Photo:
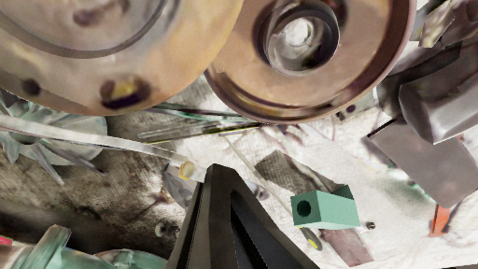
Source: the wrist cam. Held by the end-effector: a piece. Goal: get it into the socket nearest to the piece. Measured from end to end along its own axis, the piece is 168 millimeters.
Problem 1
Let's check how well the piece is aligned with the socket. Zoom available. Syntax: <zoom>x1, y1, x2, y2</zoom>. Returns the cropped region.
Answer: <zoom>240, 160, 340, 260</zoom>
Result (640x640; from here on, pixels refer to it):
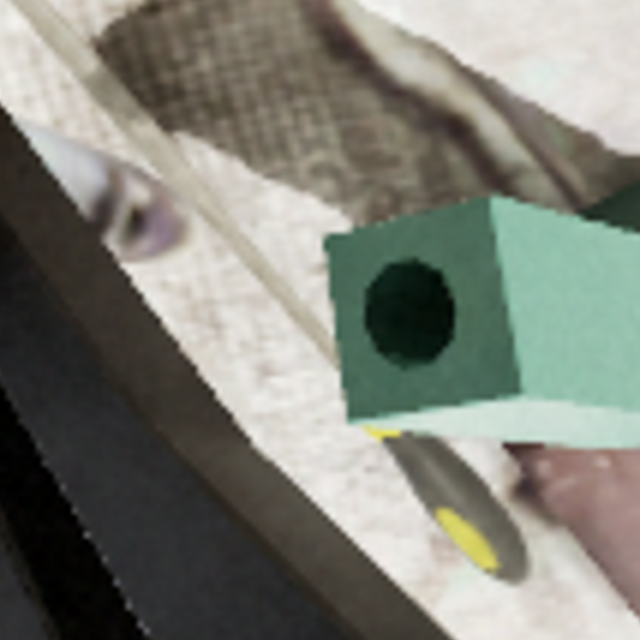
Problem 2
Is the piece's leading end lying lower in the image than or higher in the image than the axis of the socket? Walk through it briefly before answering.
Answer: Leading end at (188, 234), socket at (409, 313)
Gap along the axis ≈ 34.8 mm
Pushed straight in, it lands at (411, 278)
Its miss has a component of 34.9 px up in the image
Scale that way ≈ 10.39 px/mm
Offset = 34.9 / 10.39 = 3.4 mm
So: Higher
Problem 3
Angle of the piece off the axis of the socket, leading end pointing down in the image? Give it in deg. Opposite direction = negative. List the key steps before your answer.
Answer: Leading end at (188, 234)
10 mm back along its center line: (104, 209)
If it were straight, that would be at (111, 219)
The difference has a component of 9.0 px up in the image
At about 12.41 px/mm, that's 9.0 / 12.41 = 0.7 mm
Its rear end leans asin(0.7 / 10) = 4° that way, so its leading end points down in the image
So: 4
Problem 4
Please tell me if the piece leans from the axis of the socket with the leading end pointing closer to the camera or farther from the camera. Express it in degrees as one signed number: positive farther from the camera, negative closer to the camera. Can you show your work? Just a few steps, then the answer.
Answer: If it were straight, the piece would be seen about 40° from end-on
It's seen about 46° from end-on
Its rear end leans 46 - 40 = 6° farther from the camera, so its leading end points closer to the camera
So: -6
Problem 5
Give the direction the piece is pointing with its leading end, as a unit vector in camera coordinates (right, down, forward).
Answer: [0.76, 0.34, 0.56]
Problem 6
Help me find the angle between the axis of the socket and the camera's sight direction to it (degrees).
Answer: 33
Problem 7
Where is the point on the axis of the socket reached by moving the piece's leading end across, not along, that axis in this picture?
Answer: (184, 274)
